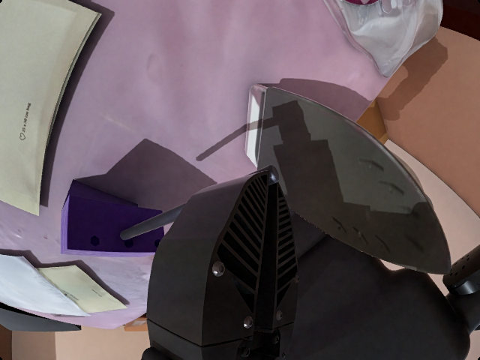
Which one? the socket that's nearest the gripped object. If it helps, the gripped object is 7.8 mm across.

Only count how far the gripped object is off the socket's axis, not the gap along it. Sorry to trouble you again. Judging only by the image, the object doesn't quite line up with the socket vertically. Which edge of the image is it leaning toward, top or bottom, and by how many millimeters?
Top, 8 mm
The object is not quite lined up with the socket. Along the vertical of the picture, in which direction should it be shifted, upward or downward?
Downward
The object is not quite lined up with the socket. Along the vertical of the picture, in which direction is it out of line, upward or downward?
Upward
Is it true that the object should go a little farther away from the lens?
Yes
